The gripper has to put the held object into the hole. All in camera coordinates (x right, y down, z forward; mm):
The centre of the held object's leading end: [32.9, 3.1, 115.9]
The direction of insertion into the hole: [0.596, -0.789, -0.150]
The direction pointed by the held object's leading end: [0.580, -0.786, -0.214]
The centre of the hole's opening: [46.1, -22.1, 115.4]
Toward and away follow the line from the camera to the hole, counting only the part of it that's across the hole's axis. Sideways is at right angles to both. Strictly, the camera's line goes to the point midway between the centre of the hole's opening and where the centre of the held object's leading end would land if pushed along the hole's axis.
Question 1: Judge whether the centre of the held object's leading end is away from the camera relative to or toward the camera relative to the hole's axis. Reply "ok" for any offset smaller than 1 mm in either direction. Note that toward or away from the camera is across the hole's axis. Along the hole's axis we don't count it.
Toward
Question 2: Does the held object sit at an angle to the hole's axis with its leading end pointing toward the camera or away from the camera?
Toward
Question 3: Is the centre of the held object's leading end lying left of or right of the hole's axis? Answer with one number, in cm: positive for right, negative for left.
0.54
